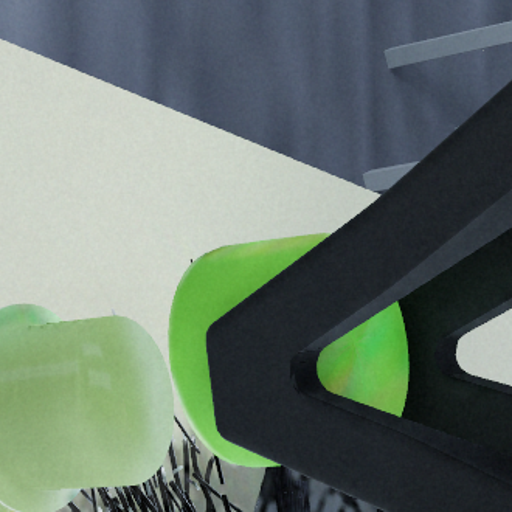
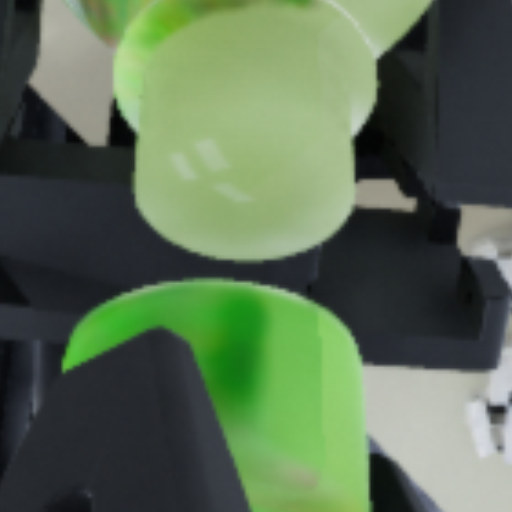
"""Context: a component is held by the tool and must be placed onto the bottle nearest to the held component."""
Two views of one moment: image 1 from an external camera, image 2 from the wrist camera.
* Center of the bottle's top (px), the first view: (124, 399)
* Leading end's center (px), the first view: (234, 356)
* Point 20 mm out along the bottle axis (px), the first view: (241, 387)
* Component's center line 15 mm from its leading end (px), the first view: (327, 343)
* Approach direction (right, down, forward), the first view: [-0.76, 0.17, 0.63]
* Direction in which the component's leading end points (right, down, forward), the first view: [-0.74, 0.19, 0.64]
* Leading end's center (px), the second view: (213, 361)
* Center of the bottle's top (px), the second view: (244, 194)
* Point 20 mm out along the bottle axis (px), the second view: (243, 348)
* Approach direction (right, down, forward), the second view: [-0.01, -0.80, 0.59]
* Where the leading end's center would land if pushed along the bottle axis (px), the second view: (217, 211)
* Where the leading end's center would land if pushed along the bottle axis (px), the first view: (120, 370)

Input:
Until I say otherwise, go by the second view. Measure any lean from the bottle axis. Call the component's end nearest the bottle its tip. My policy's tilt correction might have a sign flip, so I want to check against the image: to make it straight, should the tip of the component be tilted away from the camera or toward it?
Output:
The tip should be tilted away from the camera.

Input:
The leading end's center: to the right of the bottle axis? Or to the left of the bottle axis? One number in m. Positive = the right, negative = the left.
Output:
-0.0030

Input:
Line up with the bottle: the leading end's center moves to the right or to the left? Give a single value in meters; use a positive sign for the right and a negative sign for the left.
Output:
0.0030

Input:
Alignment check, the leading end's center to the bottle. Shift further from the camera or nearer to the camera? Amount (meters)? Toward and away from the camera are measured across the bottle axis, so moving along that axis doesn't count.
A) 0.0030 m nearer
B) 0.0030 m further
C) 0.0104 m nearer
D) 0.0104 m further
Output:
A

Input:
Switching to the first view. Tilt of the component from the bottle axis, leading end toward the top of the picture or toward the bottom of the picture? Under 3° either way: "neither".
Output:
neither

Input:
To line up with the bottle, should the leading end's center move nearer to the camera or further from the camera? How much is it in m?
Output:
Further, 0.0002 m
